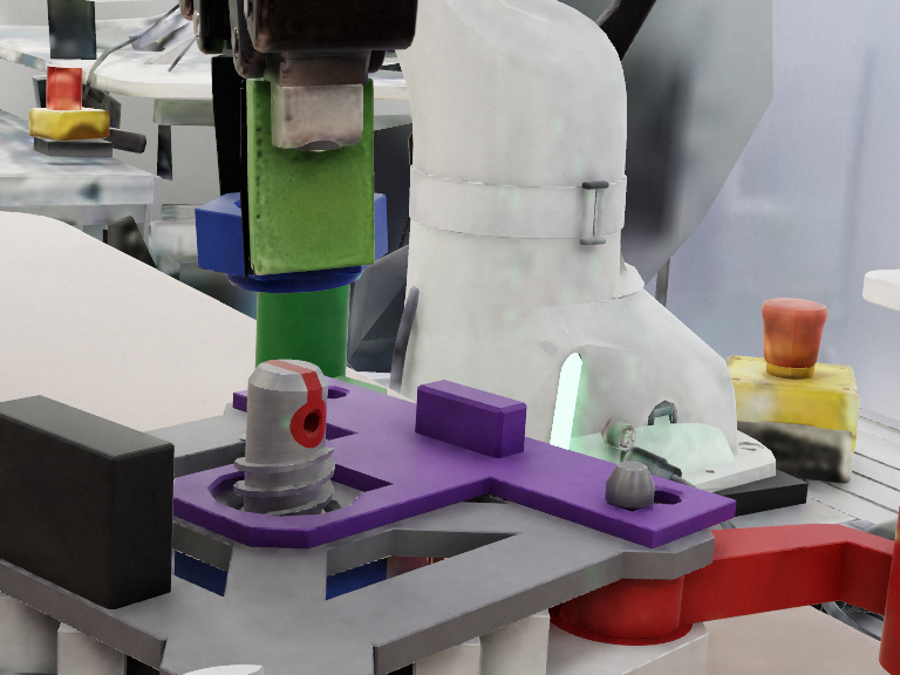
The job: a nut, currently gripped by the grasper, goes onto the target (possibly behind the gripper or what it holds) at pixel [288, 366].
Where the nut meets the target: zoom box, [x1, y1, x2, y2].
[180, 220, 370, 410]
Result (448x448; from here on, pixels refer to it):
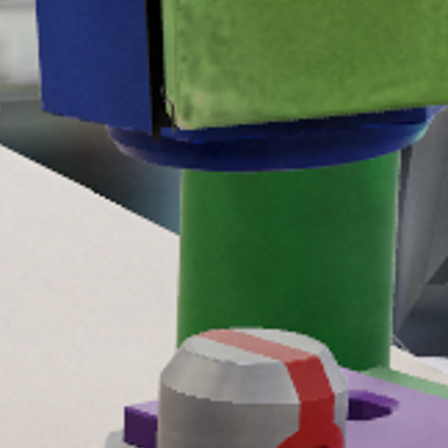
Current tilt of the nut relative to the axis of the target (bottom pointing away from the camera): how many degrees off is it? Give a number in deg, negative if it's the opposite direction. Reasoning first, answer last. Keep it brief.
If it were straight, the nut would be seen about 79° from end-on
It's seen about 78° from end-on
Its upper end leans 79 - 78 = 1° towards the camera, so its bottom points away from the camera
Answer: 1
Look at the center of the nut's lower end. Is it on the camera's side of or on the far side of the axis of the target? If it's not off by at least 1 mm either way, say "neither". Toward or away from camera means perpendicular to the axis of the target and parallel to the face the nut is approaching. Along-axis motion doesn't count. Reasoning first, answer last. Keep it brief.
Bottom at x=271, y=138, target at x=255, y=344
Gap along the axis ≈ 16.0 mm
Pushed straight on, it lands at x=264, y=318
Its miss has a component of 26.4 px away from the camera
Scale that way ≈ 2.86 px/mm
Offset = 26.4 / 2.86 = 9.2 mm
Answer: Far side
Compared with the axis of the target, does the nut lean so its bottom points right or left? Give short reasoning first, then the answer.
Bottom at x=271, y=138
10 mm back along its center line: x=265, y=24
If it were straight, that would be at x=276, y=24
The difference has a component of 10.3 px left
At about 11.76 px/mm, that's 10.3 / 11.76 = 0.9 mm
Its upper end leans asin(0.9 / 10) = 5° that way, so its bottom points right
Answer: Right
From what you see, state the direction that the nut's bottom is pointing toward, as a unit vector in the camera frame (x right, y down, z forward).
[0.03, 0.97, 0.25]
